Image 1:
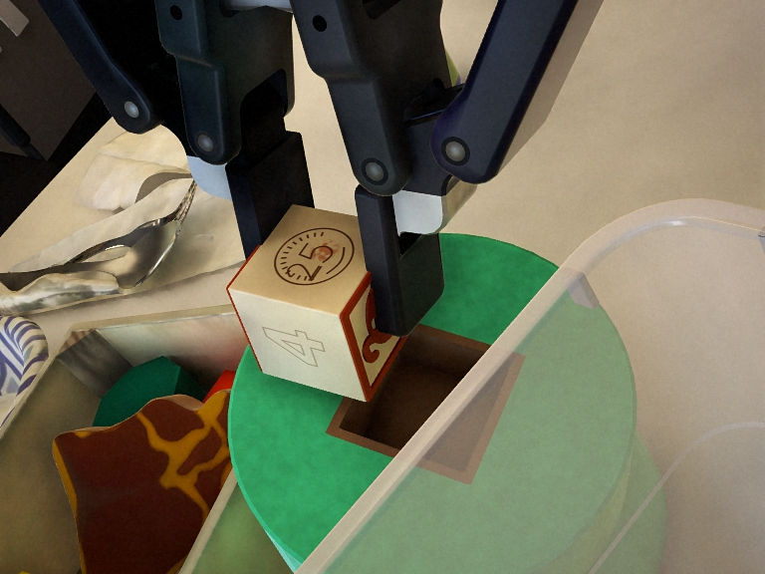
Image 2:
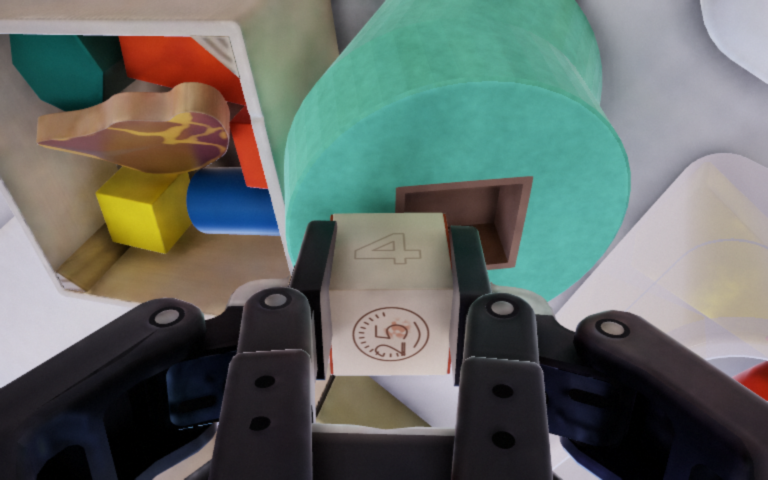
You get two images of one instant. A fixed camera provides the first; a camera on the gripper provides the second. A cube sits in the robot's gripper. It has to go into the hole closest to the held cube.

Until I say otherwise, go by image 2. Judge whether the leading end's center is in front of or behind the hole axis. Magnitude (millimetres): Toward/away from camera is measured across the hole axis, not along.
5.8 mm in front

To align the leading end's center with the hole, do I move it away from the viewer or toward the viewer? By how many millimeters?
5.8 mm away

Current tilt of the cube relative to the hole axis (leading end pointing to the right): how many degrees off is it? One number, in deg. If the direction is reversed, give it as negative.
+5

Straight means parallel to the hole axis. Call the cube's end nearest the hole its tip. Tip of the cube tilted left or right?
Right

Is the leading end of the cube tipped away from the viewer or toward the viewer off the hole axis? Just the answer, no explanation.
away

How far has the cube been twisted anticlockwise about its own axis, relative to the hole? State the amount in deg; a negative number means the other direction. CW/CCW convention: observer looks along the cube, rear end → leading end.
0
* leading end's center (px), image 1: (342, 343)
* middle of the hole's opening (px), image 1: (426, 394)
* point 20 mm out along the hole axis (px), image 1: (416, 351)
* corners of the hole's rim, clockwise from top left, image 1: (391, 323), (513, 360), (465, 473), (338, 428)
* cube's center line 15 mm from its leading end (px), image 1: (327, 300)
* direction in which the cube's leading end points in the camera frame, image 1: [0.19, 0.69, 0.70]
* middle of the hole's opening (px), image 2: (459, 230)
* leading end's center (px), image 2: (387, 255)
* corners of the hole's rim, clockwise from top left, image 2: (404, 193), (523, 183), (508, 262), (402, 272)
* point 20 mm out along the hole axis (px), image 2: (475, 282)
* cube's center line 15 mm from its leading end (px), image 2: (388, 293)
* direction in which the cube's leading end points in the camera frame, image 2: [0.00, -0.60, 0.80]
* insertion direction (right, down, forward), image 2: [-0.12, -0.70, 0.71]
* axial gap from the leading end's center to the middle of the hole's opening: 9.0 mm
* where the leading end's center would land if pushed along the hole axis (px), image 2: (383, 232)
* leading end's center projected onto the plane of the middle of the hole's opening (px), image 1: (348, 362)

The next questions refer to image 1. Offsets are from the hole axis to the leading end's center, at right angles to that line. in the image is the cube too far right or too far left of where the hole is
too far left

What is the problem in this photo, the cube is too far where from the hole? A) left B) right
A
